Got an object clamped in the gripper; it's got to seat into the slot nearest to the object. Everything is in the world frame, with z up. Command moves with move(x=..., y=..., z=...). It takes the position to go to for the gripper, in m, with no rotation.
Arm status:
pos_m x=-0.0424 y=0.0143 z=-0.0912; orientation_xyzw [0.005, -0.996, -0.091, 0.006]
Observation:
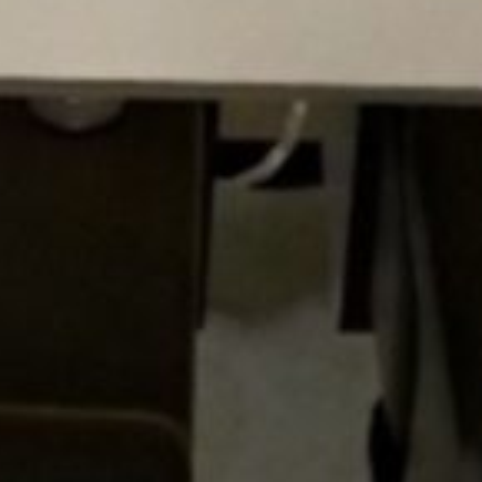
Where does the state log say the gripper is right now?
x=-0.0424 y=0.0143 z=-0.0912
